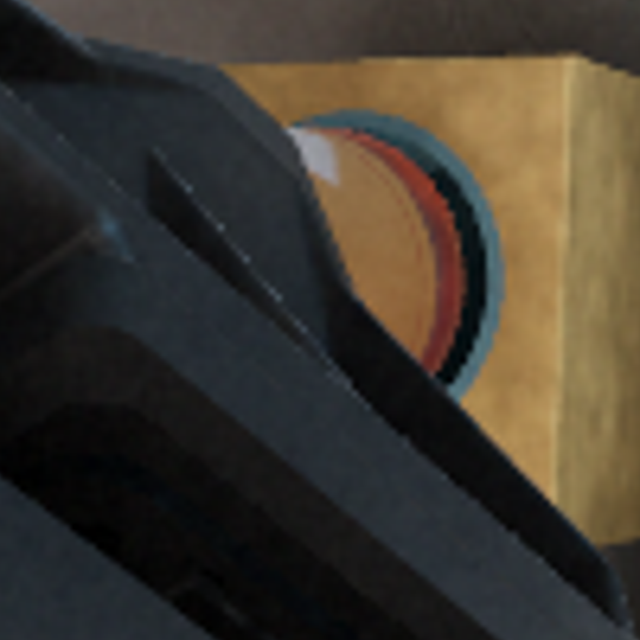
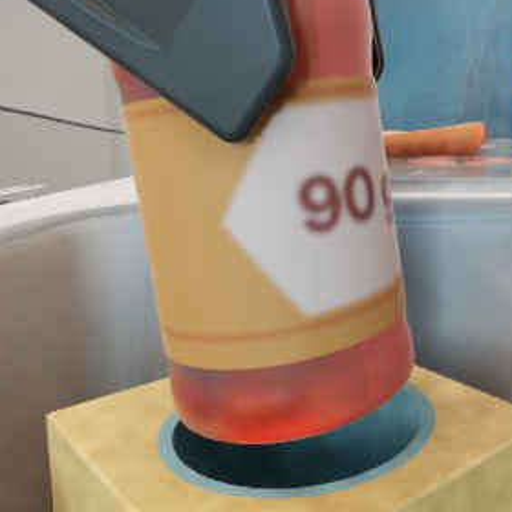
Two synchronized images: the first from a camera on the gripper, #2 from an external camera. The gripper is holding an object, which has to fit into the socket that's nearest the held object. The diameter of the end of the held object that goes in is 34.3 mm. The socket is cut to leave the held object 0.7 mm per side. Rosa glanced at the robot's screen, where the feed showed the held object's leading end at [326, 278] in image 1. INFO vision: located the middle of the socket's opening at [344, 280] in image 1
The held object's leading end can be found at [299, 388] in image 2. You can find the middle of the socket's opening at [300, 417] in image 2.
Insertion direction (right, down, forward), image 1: [0.57, 0.08, 0.82]
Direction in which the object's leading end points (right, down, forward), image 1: [0.50, -0.01, 0.86]
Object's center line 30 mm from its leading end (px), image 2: [267, 184]
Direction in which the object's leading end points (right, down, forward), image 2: [0.13, 0.98, 0.11]
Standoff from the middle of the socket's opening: 4.5 mm
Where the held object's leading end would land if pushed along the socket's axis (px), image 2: [300, 418]
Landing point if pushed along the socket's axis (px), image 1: [345, 279]

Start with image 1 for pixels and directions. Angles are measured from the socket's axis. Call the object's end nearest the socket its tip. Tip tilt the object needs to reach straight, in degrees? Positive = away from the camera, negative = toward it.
-5°

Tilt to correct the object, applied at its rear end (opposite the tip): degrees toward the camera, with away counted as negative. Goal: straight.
-5°
